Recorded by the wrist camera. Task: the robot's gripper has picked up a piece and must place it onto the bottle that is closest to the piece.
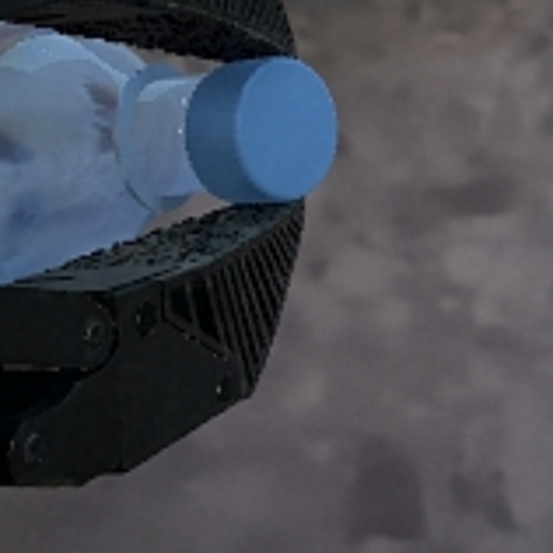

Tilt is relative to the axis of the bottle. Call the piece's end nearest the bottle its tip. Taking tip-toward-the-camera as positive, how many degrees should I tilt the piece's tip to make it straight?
18 degrees
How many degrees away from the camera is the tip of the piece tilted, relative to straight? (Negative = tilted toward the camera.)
18°
